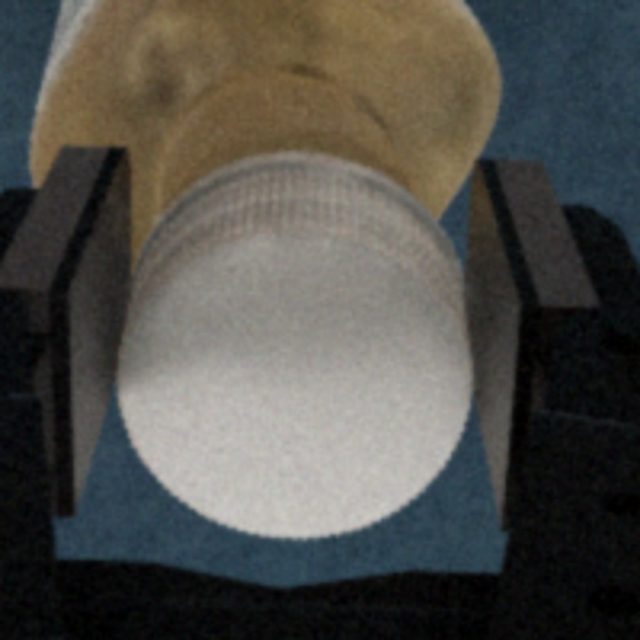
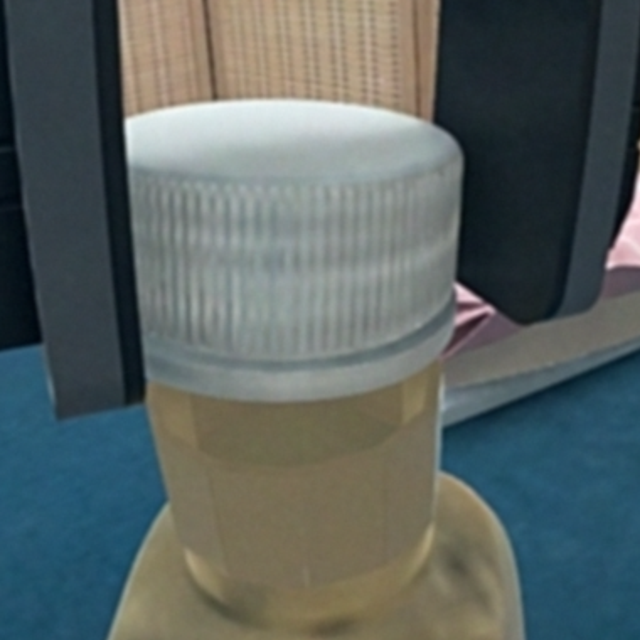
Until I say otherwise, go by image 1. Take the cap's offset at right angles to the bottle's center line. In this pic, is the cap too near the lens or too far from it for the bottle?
Too far

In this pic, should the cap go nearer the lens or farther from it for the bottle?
Nearer

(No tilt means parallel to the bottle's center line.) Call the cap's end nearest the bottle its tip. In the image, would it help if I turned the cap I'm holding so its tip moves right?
No

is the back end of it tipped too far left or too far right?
left
